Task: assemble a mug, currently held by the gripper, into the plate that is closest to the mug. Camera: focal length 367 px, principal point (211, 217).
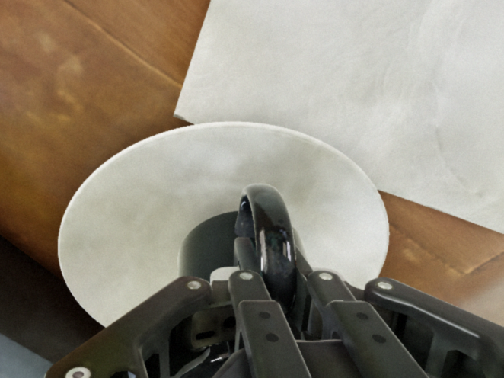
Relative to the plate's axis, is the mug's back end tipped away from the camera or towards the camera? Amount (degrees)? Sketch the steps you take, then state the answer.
If it were straight, the mug would be seen about 46° from end-on
It's seen about 45° from end-on
Its back end leans 46 - 45 = 1° towards the camera, so its leading end points away from the camera
=> towards, 1°

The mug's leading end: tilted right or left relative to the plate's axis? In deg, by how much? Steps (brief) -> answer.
Leading end at (240, 258)
10 mm back along its center line: (242, 269)
If it were straight, that would be at (242, 269)
The difference has a component of 0.0 px left
At about 1.57 px/mm, that's 0.0 / 1.57 = 0.0 mm
Its back end leans asin(0.0 / 10) = 0° that way
=> 0°

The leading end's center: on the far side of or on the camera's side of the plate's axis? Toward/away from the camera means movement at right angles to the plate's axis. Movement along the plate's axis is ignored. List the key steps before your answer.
Leading end at (240, 258), plate at (223, 272)
Gap along the axis ≈ 2.2 mm
Pushed straight in, it lands at (240, 256)
Its miss has a component of 14.9 px towards the camera
Scale that way ≈ 1.02 px/mm
Offset = 14.9 / 1.02 = 14.6 mm
=> camera's side
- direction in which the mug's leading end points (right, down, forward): [-0.03, -0.63, 0.78]
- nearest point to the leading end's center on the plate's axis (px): (223, 275)
